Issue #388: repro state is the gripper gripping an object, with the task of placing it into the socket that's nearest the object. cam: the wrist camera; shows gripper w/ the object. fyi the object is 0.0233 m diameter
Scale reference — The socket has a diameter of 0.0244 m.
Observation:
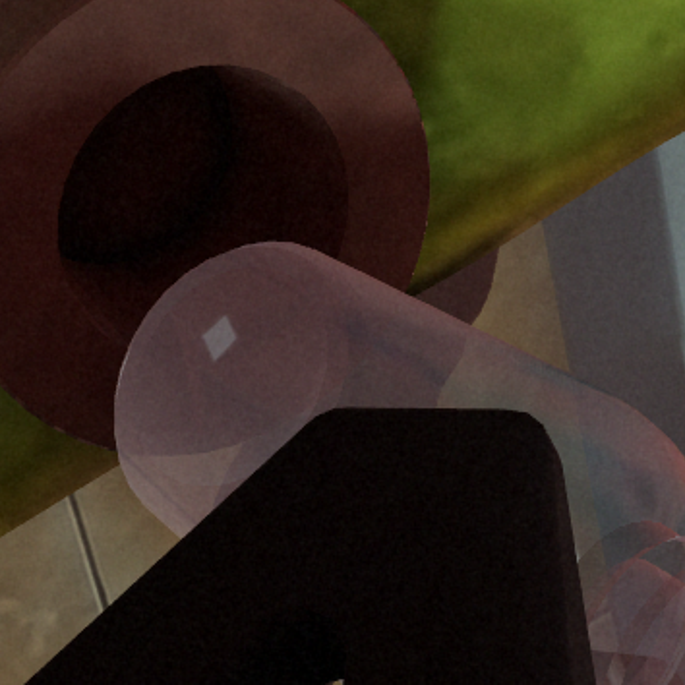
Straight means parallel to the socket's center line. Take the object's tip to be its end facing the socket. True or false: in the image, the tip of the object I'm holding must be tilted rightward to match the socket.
True
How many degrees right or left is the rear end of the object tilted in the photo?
11° right.
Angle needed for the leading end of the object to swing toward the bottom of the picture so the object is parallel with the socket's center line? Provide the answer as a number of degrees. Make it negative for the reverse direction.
1
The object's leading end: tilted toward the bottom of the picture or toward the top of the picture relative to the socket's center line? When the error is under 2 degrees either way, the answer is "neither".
neither
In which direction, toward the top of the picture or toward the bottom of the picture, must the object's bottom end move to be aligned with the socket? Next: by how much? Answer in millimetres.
12.2 mm up
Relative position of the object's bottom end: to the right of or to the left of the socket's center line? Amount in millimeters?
0.5 mm right
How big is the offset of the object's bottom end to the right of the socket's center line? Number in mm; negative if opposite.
0.5
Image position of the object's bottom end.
(235, 376)
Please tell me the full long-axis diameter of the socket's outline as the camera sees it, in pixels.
311
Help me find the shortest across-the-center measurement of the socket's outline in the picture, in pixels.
276
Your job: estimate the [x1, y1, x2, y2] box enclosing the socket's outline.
[57, 65, 348, 363]
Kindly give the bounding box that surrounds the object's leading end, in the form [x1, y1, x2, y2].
[105, 239, 348, 514]
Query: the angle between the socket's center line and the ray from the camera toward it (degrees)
26
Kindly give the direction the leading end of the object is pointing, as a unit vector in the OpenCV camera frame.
[-0.59, -0.17, 0.79]
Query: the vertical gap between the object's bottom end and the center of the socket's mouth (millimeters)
3.5
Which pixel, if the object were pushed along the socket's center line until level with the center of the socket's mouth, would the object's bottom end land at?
(219, 360)
